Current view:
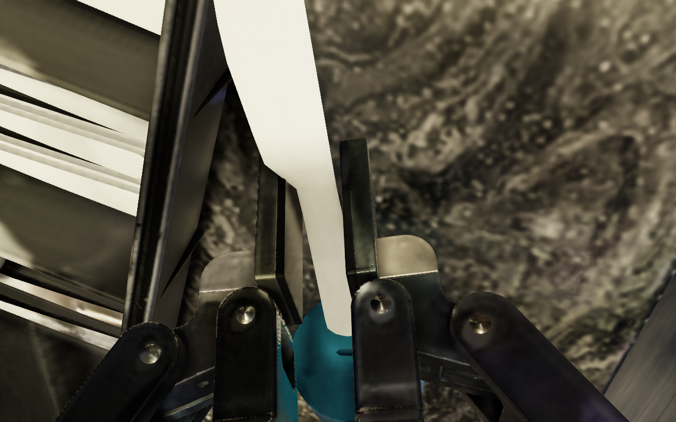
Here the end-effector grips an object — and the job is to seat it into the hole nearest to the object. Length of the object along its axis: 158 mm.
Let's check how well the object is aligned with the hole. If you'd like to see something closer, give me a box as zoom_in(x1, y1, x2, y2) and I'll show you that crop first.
zoom_in(300, 270, 400, 370)
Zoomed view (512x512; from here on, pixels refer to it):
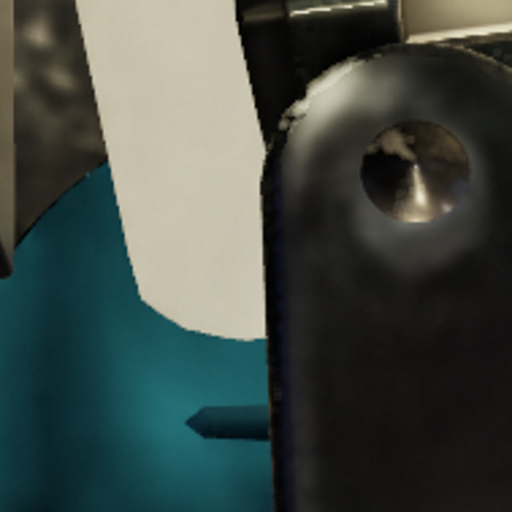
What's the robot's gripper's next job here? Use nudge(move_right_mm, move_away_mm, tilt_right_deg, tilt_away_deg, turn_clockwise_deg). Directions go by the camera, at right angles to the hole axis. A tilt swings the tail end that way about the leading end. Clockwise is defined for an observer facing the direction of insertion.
nudge(-0.1, -0.4, -2, -5, 0)
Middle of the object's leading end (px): (249, 329)
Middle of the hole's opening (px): (283, 422)
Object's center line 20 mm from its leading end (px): (211, 185)
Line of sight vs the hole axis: 18 degrees
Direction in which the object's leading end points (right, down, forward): [0.13, 0.58, 0.81]
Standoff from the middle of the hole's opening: 19 mm
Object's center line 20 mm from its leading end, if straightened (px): (208, 217)
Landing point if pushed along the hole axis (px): (282, 417)
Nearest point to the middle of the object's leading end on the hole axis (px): (250, 334)
